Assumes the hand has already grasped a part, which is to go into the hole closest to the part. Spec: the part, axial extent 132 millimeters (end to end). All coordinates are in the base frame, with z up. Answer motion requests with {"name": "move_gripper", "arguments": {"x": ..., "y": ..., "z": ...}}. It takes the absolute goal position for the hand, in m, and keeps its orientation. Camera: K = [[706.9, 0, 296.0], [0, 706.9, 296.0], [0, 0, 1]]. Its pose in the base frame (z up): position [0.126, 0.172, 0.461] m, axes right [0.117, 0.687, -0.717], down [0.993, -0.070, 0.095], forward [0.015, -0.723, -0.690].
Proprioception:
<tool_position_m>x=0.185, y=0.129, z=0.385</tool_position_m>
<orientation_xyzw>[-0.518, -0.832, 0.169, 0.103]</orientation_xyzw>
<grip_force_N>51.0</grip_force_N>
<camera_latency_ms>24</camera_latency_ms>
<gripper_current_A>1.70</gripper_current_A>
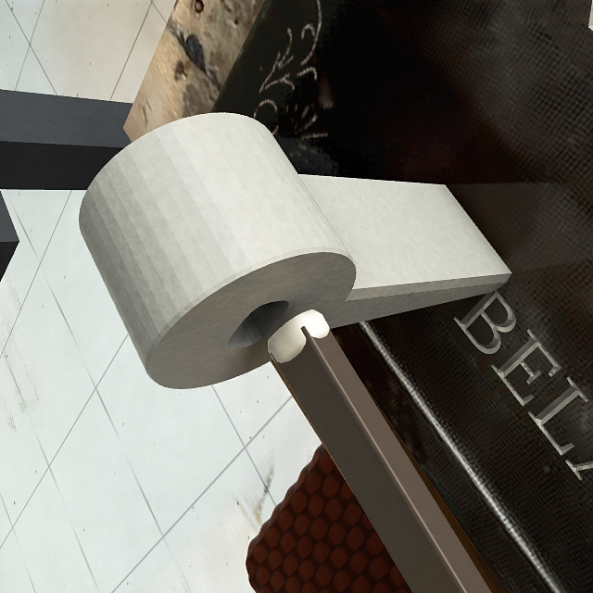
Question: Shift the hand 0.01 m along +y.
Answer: {"name": "move_gripper", "arguments": {"x": 0.185, "y": 0.139, "z": 0.385}}
